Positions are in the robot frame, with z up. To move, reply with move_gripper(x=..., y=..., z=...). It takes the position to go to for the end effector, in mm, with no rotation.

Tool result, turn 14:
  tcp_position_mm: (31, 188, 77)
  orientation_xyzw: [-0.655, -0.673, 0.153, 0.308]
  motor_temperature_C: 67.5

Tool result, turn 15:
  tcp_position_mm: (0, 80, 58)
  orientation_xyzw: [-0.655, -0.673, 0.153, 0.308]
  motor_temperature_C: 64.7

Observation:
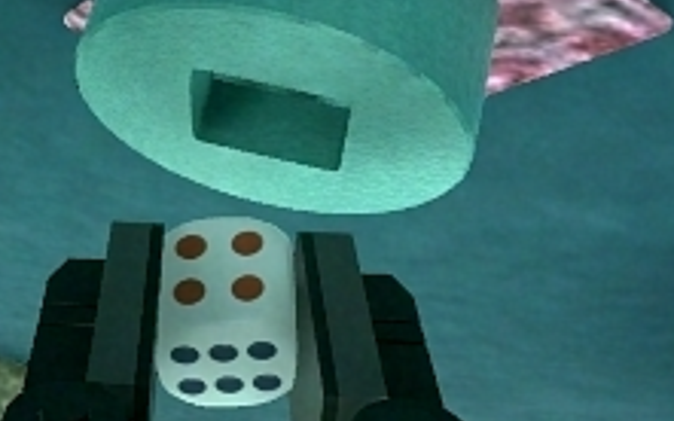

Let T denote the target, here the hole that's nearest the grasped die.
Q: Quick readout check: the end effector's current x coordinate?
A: 0 mm

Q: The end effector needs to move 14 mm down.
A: move_gripper(x=0, y=80, z=44)

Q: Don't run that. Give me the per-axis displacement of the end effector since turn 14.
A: (-31, -108, -19)
